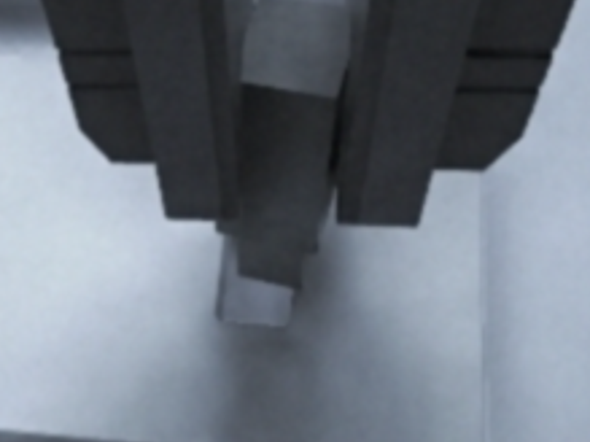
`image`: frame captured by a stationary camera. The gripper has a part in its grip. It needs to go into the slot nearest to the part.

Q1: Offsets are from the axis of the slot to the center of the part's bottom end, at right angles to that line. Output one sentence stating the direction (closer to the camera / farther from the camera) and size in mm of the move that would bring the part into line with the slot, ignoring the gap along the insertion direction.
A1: Move it 1.6 mm closer to the camera.

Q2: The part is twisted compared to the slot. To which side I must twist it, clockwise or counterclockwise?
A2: Counterclockwise

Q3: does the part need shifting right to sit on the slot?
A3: no

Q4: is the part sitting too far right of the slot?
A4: yes

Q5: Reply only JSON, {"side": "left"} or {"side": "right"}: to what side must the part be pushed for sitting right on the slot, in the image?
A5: {"side": "left"}
